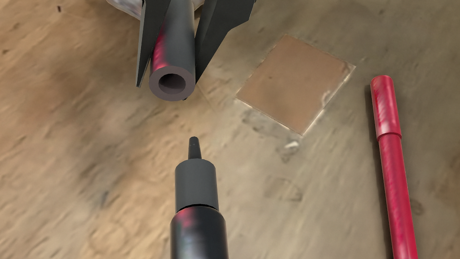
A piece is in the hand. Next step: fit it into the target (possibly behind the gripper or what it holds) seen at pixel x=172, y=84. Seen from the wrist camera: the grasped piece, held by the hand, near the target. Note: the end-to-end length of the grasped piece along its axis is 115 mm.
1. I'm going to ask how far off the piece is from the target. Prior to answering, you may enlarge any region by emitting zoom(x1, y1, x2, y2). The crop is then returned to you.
zoom(130, 19, 370, 259)
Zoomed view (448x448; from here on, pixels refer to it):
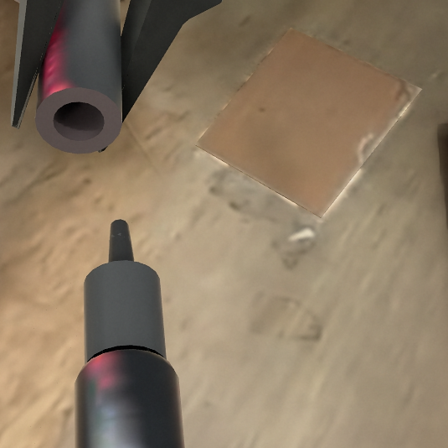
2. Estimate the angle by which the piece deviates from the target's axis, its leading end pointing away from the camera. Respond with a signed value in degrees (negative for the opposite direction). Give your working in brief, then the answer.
Leading end at (119, 224)
30 mm back along its center line: (126, 384)
If it were straight, that would be at (121, 381)
The difference has a component of 3.0 px away from the camera
At about 4.07 px/mm, that's 3.0 / 4.07 = 0.7 mm
Its rear end leans asin(0.7 / 30) = 1° that way, so its leading end points toward the camera
=> -1
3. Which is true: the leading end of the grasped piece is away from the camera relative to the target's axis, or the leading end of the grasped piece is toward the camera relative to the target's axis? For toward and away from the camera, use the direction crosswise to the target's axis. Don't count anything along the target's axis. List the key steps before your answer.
Leading end at (119, 224), target at (78, 121)
Gap along the axis ≈ 23.4 mm
Pushed straight in, it lands at (118, 128)
Its miss has a component of 6.5 px away from the camera
Scale that way ≈ 4.28 px/mm
Offset = 6.5 / 4.28 = 1.5 mm
=> away
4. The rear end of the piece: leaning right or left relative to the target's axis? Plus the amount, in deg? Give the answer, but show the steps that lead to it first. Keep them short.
Leading end at (119, 224)
30 mm back along its center line: (126, 384)
If it were straight, that would be at (121, 381)
The difference has a component of 5.7 px right
At about 7.2 px/mm, that's 5.7 / 7.2 = 0.8 mm
Its rear end leans asin(0.8 / 30) = 2° that way, so its leading end points left
=> right, 2°
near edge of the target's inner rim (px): (78, 101)
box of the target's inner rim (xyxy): [53, 101, 104, 140]
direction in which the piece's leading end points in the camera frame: [-0.08, -0.73, 0.68]
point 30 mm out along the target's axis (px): (74, 248)
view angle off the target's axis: 40°
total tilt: 2°
